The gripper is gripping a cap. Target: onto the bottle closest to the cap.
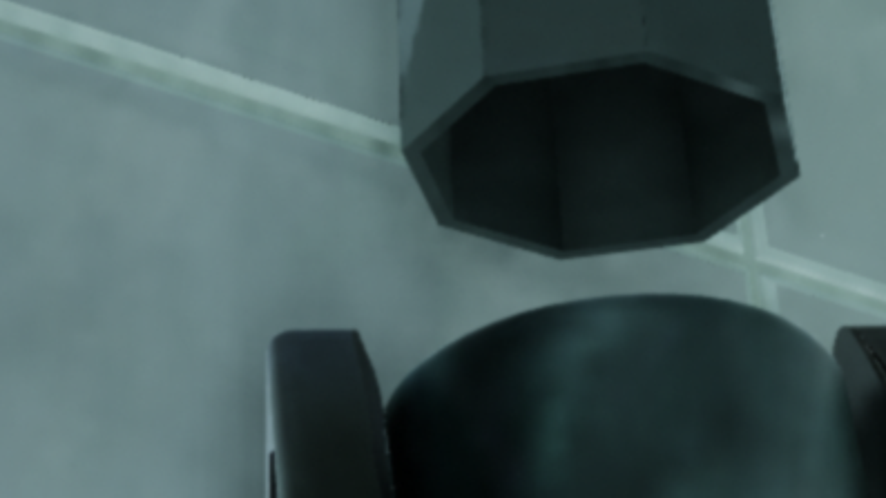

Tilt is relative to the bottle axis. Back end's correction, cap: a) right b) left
b
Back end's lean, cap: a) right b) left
a
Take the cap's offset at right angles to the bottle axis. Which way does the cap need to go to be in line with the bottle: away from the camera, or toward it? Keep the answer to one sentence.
It needs to go toward the camera.
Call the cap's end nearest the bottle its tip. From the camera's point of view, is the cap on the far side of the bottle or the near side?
The far side
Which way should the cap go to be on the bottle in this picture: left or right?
right
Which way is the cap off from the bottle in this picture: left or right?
left
